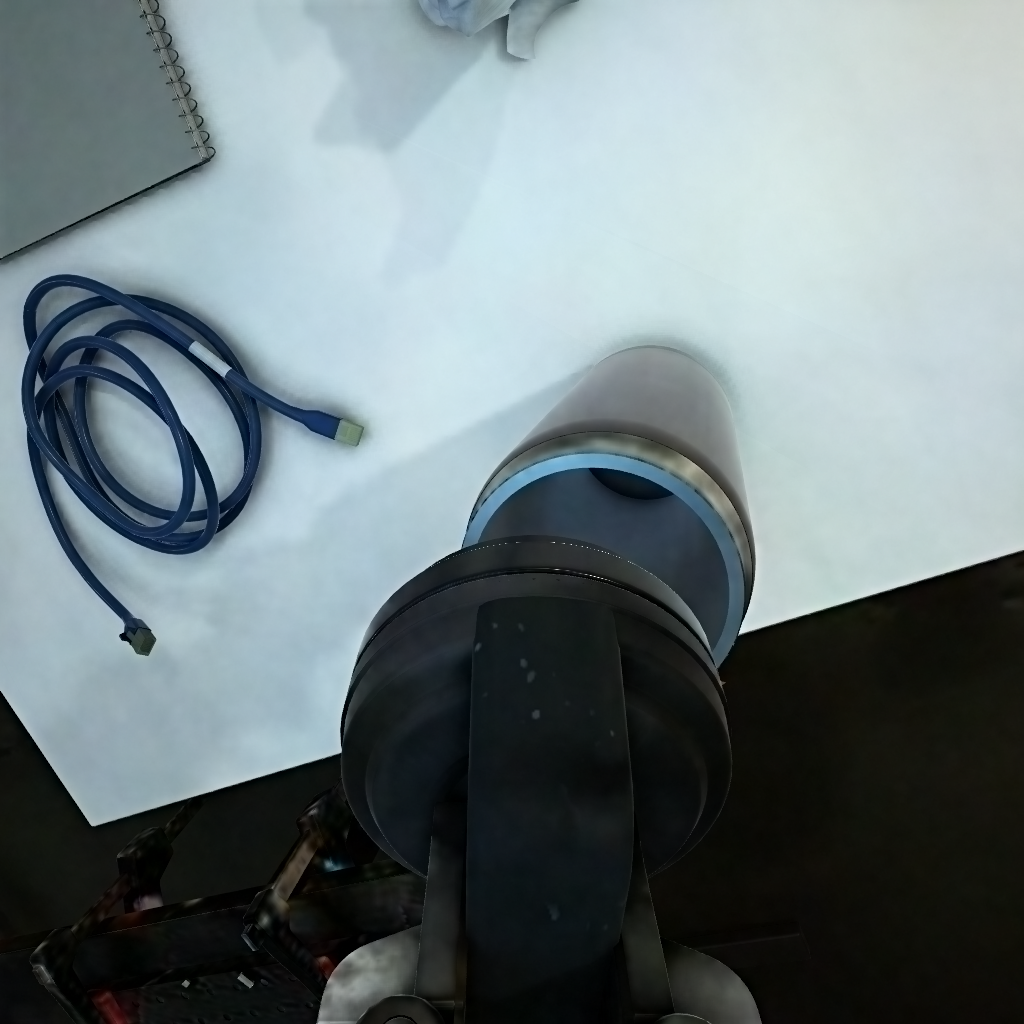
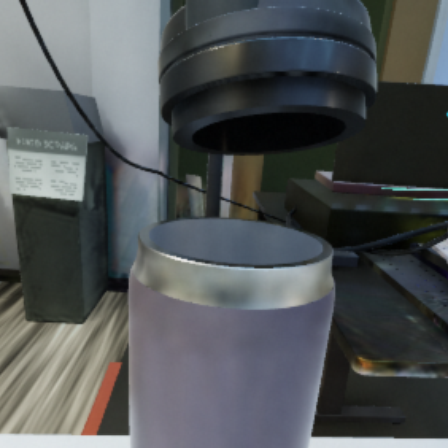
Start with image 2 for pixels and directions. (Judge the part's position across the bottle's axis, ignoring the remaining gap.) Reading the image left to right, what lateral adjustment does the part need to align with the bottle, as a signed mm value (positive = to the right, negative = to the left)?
-9 mm
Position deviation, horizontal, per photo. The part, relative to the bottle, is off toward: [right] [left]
Right
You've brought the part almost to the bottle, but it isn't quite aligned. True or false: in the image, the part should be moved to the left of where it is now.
True
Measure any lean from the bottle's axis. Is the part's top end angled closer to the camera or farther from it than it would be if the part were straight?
It's angled farther from the camera.
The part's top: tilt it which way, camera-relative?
Toward the camera.
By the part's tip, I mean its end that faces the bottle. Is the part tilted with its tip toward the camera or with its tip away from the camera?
It's tilted 14.7° with its tip toward the camera.
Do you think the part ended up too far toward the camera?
Yes
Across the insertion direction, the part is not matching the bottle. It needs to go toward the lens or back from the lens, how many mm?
Back from the lens, 2 mm.
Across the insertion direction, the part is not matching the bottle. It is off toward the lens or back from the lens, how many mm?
Toward the lens, 2 mm.
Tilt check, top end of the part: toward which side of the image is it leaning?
Left
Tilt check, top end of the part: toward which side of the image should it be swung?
Right
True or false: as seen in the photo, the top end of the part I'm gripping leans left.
True
